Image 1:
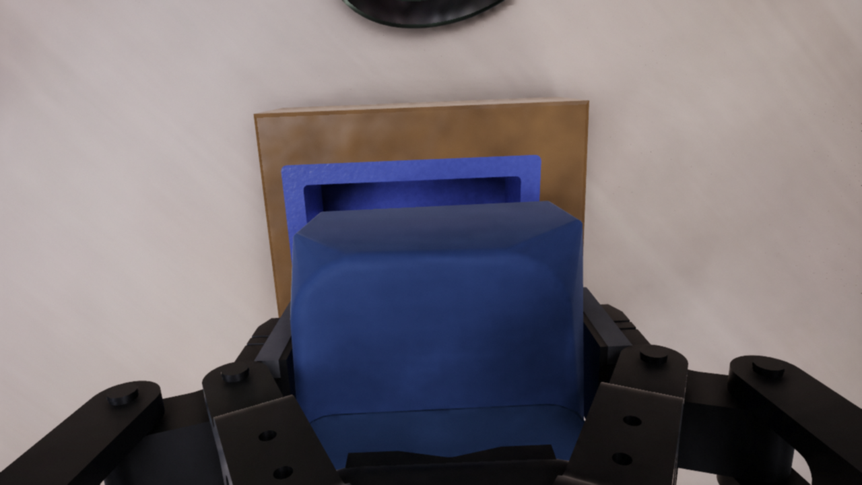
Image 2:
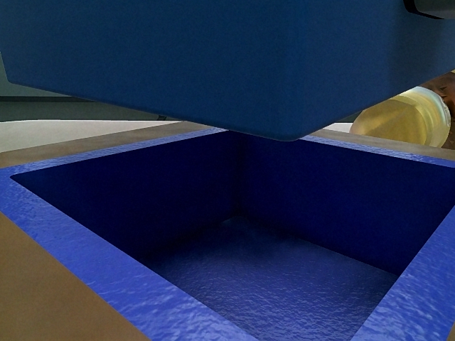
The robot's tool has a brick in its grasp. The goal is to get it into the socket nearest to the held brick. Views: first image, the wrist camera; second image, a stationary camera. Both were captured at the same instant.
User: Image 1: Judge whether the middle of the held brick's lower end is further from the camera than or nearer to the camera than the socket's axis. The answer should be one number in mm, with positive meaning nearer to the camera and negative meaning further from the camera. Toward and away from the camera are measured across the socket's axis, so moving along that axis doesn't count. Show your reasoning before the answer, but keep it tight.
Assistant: Image 1: leading end at (440, 319), socket at (417, 285)
Image 2: leading end at (243, 75), socket at (253, 174)
Let g be the gap along the axis, d the offset away from image 1's camera, and s the offset to the right in image 1
s ≈ 6.3 mm
In image 1 it looks 9.8 mm out along the axis: 0.35 g + 0.94 d - 0.05 s = 9.8
In image 2 it looks 19.9 mm out along the axis: 0.95 g + 0.26 d + 0.19 s = 19.9
Solving: g = 18.6 mm, d = 3.8 mm
So: -3.8

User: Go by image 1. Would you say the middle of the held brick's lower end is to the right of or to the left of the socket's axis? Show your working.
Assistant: Leading end at (440, 319), socket at (417, 285)
Gap along the axis ≈ 18.6 mm
Pushed straight in, it lands at (437, 295)
Its miss has a component of 19.7 px to the right
Scale that way ≈ 3.11 px/mm
Offset = 19.7 / 3.11 = 6.3 mm
So: Right

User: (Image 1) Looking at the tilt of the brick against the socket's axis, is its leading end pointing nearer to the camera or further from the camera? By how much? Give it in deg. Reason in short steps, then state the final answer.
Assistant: If it were straight, the brick would be seen about 24° from end-on
It's seen about 20° from end-on
Its tail end leans 24 - 20 = 4° nearer to the camera, so its leading end points further from the camera
So: Further, 4°

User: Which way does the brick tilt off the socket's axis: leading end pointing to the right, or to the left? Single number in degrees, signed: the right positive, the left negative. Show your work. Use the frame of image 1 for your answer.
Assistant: Leading end at (440, 319)
50 mm back along its center line: (447, 403)
If it were straight, that would be at (450, 419)
The difference has a component of 2.6 px to the left
At about 4.91 px/mm, that's 2.6 / 4.91 = 0.5 mm
Its tail end leans asin(0.5 / 50) = 1° that way, so its leading end points to the right
So: 1
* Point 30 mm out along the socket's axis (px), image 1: (417, 324)
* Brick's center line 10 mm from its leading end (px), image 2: (242, 21)
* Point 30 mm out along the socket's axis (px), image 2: (259, 10)
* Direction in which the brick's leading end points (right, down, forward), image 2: [0.03, 0.93, 0.37]
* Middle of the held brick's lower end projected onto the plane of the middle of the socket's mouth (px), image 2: (241, 163)
